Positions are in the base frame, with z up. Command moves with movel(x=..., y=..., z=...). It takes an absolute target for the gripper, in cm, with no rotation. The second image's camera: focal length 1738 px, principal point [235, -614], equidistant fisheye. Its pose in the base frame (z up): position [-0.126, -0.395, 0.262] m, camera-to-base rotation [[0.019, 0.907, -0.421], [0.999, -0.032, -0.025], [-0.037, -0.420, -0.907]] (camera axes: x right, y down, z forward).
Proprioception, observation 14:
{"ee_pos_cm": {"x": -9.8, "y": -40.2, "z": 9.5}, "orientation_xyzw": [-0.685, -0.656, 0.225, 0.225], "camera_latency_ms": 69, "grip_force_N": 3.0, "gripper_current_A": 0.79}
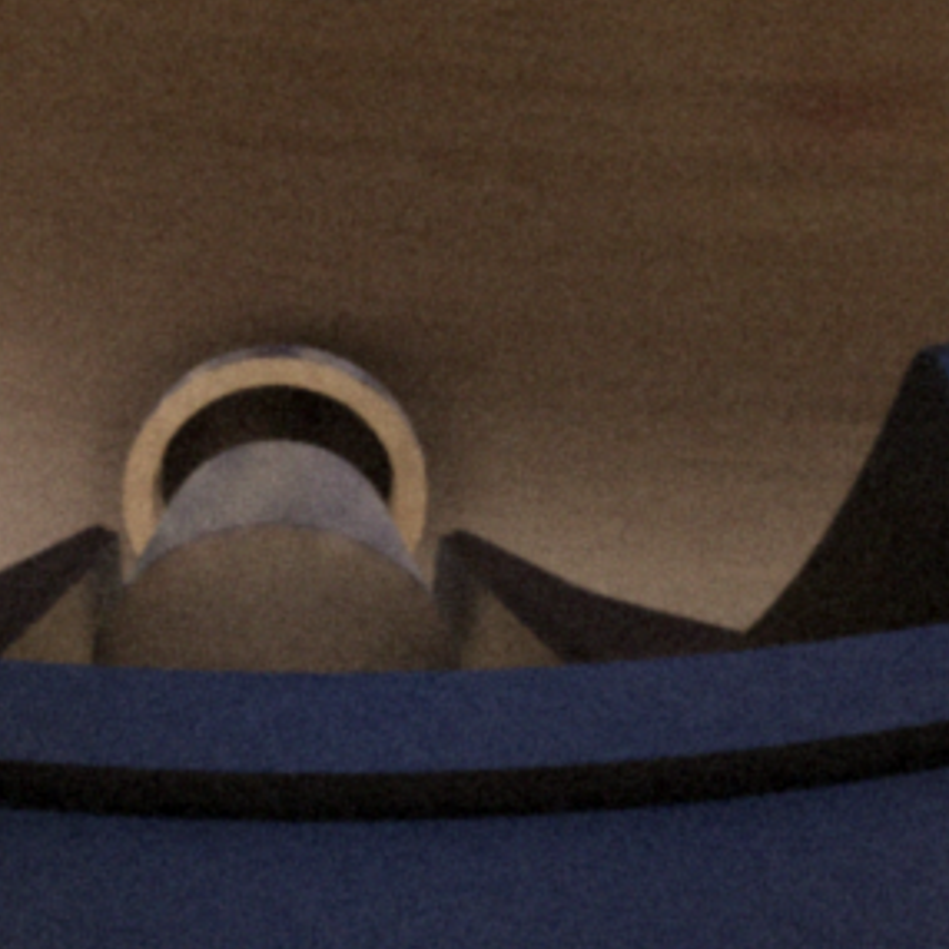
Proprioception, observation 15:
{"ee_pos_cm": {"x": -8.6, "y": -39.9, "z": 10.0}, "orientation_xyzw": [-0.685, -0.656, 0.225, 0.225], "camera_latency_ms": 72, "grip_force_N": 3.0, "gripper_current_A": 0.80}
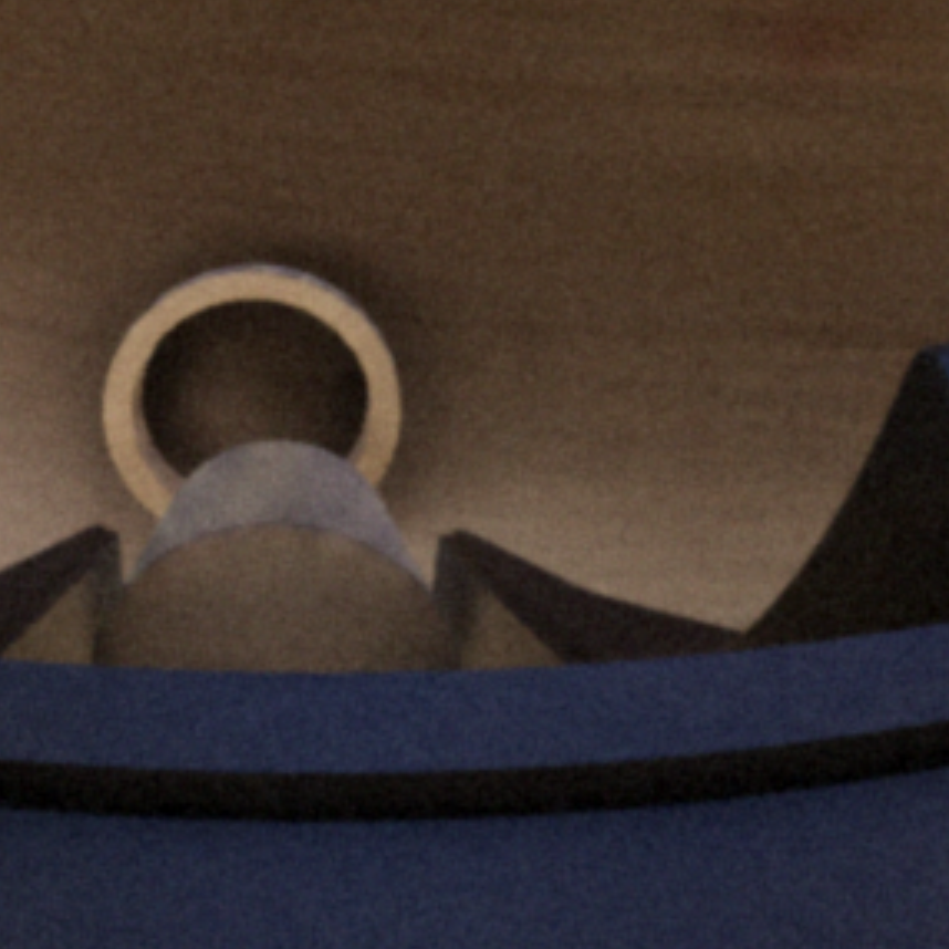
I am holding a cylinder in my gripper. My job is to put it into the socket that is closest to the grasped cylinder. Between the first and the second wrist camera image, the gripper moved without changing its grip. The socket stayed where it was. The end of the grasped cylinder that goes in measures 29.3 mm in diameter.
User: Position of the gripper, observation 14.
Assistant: {"x": -9.8, "y": -40.2, "z": 9.5}
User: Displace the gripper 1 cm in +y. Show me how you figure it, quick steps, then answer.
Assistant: Now at {"x": -8.6, "y": -39.9, "z": 10.0}
Move by {"x": 0.0, "y": 1.0, "z": 0.0}
x: -8.6 + 0.0 = -8.6
y: -39.9 + 1.0 = -38.9
z: 10.0 + 0.0 = 10.0
Answer: movel(x=-8.6, y=-38.9, z=10.0)
